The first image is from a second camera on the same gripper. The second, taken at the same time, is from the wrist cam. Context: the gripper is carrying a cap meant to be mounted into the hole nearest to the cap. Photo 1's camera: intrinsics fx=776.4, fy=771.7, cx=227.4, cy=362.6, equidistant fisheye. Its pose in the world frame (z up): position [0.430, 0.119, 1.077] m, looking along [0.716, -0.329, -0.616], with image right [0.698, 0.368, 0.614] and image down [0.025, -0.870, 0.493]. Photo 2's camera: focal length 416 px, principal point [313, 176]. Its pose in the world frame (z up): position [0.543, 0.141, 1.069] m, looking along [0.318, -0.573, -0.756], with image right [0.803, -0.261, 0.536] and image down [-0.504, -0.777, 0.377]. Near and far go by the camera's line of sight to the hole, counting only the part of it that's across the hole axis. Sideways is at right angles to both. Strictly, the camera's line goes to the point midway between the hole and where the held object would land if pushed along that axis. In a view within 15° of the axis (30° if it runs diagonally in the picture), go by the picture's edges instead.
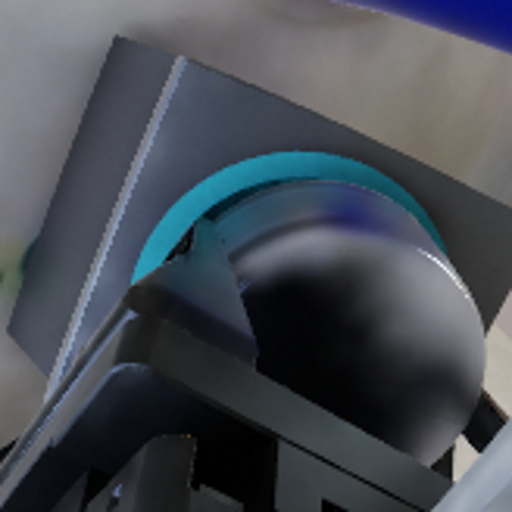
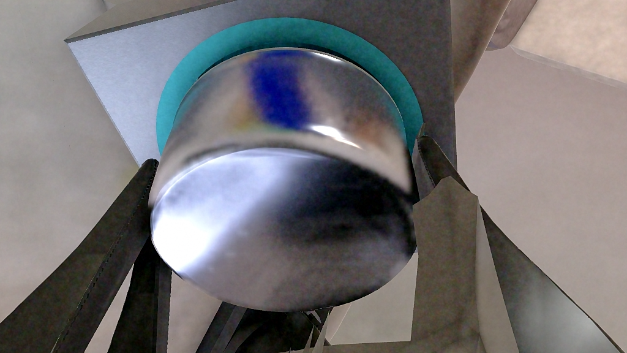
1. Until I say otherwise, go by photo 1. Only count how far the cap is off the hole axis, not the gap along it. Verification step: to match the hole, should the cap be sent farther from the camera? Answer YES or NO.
YES

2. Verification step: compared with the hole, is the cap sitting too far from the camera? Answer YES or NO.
NO

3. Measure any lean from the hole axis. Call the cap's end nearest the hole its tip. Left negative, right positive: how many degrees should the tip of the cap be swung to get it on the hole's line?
-5°

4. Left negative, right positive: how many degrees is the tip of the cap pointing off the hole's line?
5°

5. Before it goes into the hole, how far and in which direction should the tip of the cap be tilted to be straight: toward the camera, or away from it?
4° away from the camera

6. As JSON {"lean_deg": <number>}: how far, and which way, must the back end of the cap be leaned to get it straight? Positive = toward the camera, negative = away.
{"lean_deg": 4}

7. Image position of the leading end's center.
[311, 313]

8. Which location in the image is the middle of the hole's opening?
[296, 318]

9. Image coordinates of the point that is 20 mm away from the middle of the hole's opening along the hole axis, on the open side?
[312, 347]

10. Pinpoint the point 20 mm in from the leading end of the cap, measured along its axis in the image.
[325, 351]

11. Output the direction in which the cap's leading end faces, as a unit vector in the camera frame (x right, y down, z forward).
[-0.07, -0.48, 0.87]

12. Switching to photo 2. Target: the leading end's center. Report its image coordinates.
[290, 151]

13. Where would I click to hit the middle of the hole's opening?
[290, 153]

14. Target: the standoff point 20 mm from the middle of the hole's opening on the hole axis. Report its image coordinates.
[285, 191]

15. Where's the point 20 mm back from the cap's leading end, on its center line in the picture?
[288, 197]

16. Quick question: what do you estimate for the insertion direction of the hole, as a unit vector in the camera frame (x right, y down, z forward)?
[0.02, -0.60, 0.80]

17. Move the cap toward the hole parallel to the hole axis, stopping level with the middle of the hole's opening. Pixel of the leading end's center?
[291, 143]

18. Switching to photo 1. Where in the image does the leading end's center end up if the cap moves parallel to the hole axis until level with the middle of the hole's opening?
[307, 307]

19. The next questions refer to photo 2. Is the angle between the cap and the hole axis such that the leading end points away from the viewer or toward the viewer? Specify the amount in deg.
5° toward
